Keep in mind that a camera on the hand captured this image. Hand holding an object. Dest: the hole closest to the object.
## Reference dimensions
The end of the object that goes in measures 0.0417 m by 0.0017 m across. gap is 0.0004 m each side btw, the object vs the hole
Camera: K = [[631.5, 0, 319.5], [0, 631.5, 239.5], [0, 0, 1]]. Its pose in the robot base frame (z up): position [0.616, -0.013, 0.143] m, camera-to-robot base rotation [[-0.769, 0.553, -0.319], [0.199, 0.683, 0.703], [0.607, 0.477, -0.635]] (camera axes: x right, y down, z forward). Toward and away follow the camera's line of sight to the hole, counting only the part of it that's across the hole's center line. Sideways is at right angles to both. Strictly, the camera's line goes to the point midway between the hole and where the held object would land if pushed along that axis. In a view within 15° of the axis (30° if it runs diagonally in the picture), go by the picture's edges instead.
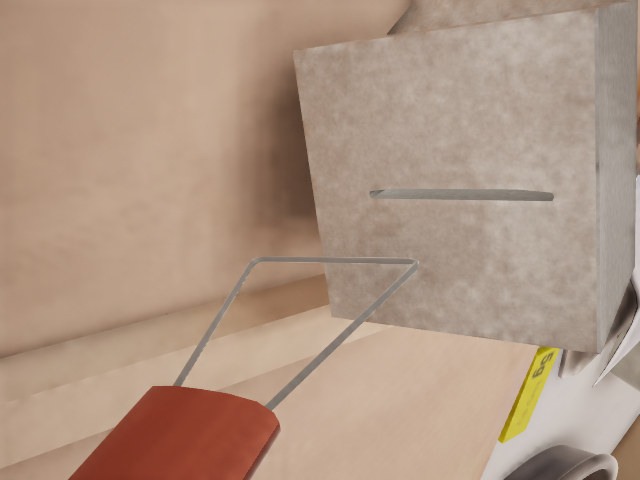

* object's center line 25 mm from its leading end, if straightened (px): [265, 304]
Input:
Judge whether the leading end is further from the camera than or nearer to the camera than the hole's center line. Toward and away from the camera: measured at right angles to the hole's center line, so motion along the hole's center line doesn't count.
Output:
further
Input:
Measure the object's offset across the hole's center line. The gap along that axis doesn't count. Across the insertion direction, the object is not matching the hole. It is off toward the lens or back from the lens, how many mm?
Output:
Back from the lens, 24 mm.
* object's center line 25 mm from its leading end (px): [280, 327]
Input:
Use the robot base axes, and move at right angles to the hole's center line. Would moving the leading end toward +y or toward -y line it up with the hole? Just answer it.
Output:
-y
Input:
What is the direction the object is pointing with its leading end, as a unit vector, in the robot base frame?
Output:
[-0.84, 0.27, -0.47]
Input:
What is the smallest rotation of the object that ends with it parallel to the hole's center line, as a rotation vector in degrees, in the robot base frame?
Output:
[7, 7, -8]
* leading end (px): [333, 258]
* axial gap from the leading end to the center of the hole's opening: 18 mm
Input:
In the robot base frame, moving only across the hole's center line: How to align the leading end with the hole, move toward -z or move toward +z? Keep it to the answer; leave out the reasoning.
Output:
+z
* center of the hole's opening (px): [453, 194]
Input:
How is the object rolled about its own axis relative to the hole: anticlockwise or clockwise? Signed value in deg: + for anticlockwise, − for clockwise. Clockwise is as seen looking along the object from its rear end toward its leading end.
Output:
1
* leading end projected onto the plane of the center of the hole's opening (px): [371, 232]
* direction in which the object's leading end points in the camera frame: [0.42, -0.51, 0.75]
